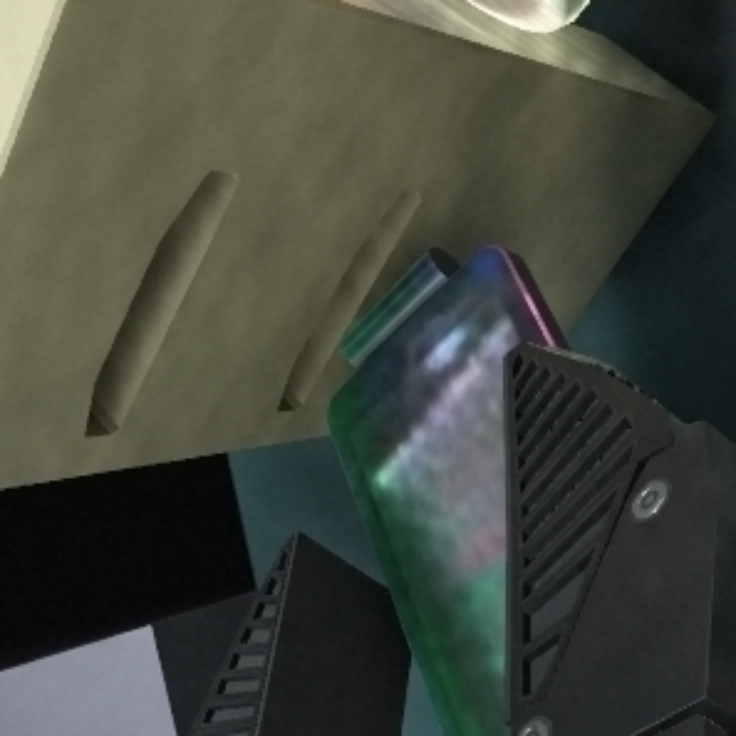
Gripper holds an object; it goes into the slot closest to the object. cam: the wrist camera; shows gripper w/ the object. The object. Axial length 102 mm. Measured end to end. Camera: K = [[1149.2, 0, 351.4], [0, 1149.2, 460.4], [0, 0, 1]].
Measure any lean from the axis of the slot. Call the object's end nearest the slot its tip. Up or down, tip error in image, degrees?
Up 19°

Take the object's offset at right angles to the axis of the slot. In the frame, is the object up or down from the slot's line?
It's up from the line in the frame.

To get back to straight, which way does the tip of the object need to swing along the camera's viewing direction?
Toward the camera

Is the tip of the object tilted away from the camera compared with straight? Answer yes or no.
yes
